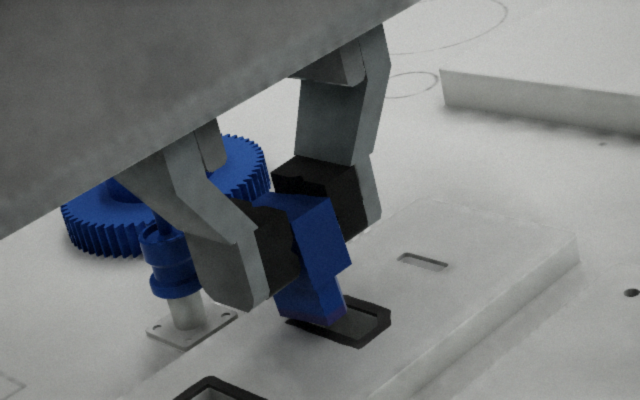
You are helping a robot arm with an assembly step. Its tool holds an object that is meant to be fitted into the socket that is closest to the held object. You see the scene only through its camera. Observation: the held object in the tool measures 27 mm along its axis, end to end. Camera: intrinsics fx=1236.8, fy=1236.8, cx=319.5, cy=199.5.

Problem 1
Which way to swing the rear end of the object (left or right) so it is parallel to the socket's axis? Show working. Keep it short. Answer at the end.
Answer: Lower end at [316, 312]
20 mm back along its center line: [288, 234]
If it were straight, that would be at [296, 234]
The difference has a component of 8.3 px left
At about 4.57 px/mm, that's 8.3 / 4.57 = 1.8 mm
Its rear end leans asin(1.8 / 20) = 5° that way, so its lower end points right
Final answer: right
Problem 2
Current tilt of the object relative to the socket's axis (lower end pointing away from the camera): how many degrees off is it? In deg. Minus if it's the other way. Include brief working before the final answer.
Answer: If it were straight, the object would be seen about 60° from end-on
It's seen about 65° from end-on
Its rear end leans 65 - 60 = 5° farther from the camera, so its lower end points closer to the camera
Final answer: -5
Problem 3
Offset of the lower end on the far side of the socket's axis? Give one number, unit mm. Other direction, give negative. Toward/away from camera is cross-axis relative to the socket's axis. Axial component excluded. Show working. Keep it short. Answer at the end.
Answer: Lower end at [316, 312], socket at [344, 318]
Gap along the axis ≈ 2.6 mm
Pushed straight in, it lands at [318, 322]
Its miss has a component of 2.8 px farther from the camera
Scale that way ≈ 2.26 px/mm
Offset = 2.8 / 2.26 = 1.2 mm
Final answer: 1.2
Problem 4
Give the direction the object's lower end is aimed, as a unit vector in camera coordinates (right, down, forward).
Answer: [0.30, 0.89, 0.34]
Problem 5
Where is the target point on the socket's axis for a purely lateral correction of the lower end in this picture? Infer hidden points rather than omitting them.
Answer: [341, 308]
